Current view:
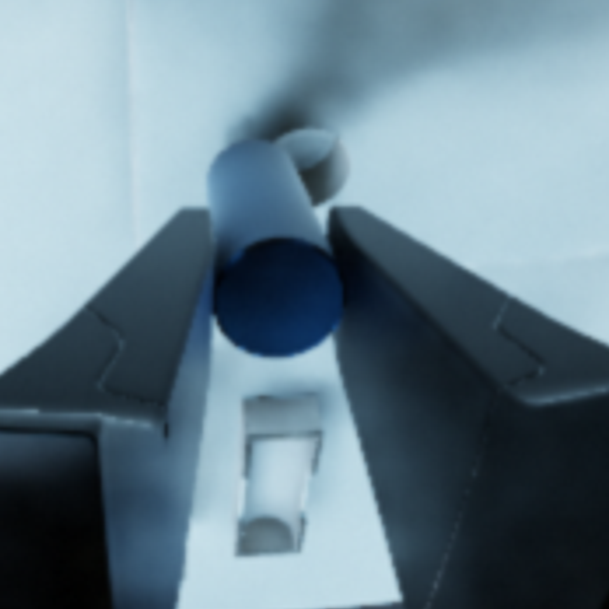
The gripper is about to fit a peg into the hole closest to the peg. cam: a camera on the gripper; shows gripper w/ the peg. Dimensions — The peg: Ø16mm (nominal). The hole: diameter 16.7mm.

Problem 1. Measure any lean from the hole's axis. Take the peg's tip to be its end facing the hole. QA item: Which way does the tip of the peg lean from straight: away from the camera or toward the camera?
The tip leans 15.1° away from the camera.
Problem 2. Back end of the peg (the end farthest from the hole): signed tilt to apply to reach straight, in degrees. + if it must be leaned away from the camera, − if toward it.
15.1°
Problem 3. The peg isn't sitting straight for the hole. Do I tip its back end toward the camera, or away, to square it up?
Away
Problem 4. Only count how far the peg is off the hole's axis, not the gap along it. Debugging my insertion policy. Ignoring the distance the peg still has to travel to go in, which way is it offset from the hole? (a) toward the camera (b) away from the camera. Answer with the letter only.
a
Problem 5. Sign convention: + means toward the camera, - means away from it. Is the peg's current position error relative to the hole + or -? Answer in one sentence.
The error is +.
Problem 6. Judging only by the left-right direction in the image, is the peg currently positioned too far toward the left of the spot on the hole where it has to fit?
Yes
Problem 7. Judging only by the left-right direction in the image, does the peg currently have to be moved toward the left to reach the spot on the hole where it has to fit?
No
